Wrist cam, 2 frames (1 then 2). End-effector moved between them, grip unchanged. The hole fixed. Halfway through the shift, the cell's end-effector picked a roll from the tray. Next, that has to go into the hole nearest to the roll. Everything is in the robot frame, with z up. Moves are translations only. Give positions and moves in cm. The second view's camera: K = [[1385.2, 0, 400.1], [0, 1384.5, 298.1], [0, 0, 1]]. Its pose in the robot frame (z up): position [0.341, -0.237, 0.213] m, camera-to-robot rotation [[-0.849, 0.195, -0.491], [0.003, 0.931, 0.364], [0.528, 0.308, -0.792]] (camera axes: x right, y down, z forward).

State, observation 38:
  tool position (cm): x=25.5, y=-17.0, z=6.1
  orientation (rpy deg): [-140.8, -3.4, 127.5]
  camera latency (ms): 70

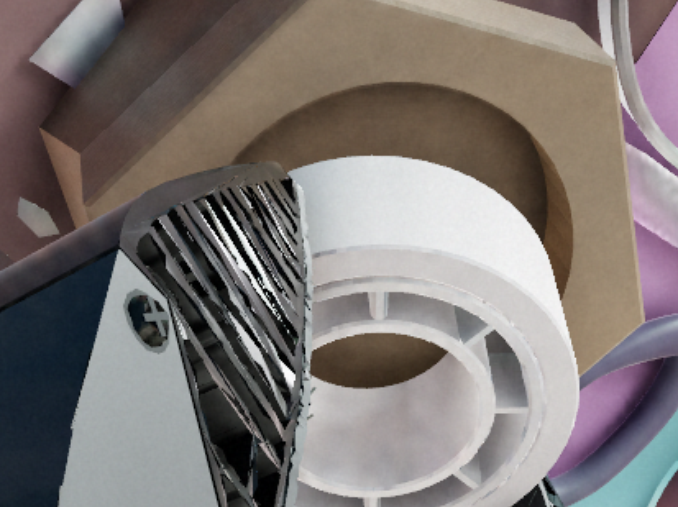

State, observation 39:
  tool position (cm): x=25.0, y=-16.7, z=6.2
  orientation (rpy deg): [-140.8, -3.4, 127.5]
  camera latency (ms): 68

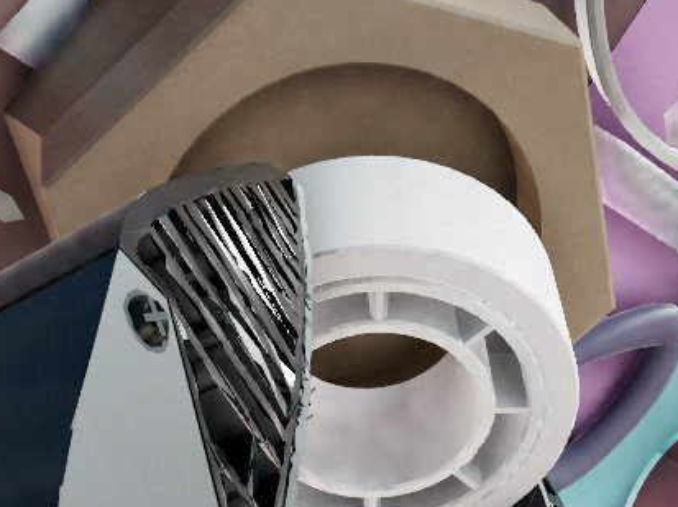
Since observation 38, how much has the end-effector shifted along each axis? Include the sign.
x=-0.5, y=0.3, z=0.1
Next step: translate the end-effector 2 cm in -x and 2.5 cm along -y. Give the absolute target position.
x=23.0, y=-19.2, z=6.2
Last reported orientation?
[-140.8, -3.4, 127.5]
